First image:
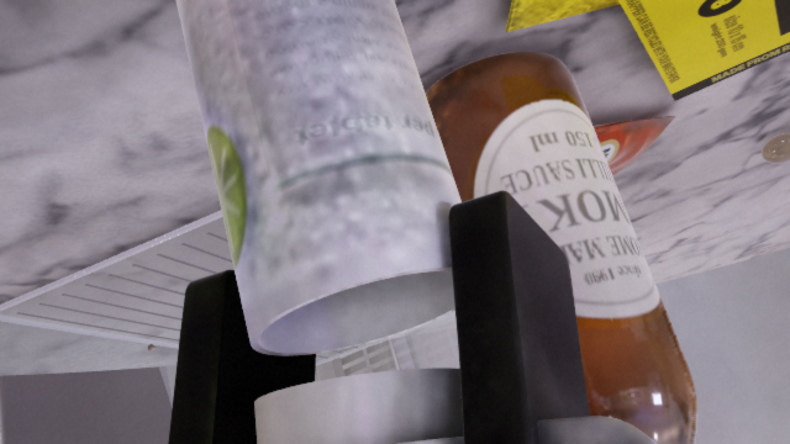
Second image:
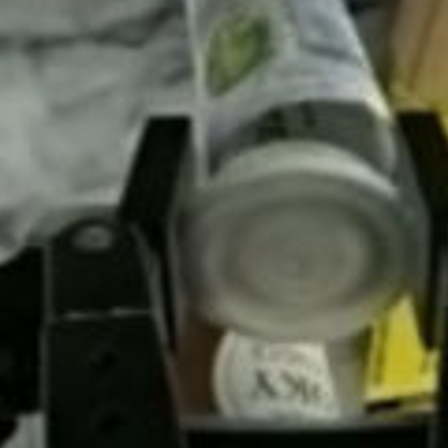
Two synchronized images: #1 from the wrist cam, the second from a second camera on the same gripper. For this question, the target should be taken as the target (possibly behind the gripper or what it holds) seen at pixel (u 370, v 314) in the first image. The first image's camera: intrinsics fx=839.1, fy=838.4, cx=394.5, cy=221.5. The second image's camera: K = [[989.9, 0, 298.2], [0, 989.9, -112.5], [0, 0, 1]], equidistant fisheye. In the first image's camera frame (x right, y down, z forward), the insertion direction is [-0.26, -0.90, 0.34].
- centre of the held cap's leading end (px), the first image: [368, 390]
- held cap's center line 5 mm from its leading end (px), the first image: [373, 432]
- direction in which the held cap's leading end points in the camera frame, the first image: [-0.13, -0.94, 0.32]
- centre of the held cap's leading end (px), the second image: [294, 214]
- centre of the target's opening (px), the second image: [307, 171]
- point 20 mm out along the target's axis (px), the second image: [332, 263]
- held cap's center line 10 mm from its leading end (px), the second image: [296, 260]
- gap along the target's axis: 8.5 mm
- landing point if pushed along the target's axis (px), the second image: [285, 177]
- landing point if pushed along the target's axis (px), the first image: [351, 324]
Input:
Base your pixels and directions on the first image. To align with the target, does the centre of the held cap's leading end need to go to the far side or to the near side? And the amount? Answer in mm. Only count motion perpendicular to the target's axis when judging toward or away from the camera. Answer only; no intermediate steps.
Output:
near side, 2.2 mm
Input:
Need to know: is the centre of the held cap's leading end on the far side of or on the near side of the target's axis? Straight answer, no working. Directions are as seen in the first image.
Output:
far side
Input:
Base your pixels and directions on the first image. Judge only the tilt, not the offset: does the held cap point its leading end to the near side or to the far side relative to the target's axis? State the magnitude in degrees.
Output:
near side, 1 degree
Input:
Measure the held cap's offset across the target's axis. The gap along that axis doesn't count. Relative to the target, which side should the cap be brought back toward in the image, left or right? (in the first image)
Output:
Right
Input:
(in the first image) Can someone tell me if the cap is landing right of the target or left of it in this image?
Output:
It's landing left of it.
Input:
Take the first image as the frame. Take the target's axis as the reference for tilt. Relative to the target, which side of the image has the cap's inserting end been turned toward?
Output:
Right
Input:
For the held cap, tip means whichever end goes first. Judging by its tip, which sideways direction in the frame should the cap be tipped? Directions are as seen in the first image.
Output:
Left
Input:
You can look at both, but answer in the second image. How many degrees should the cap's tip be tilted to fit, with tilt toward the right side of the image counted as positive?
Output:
-7°
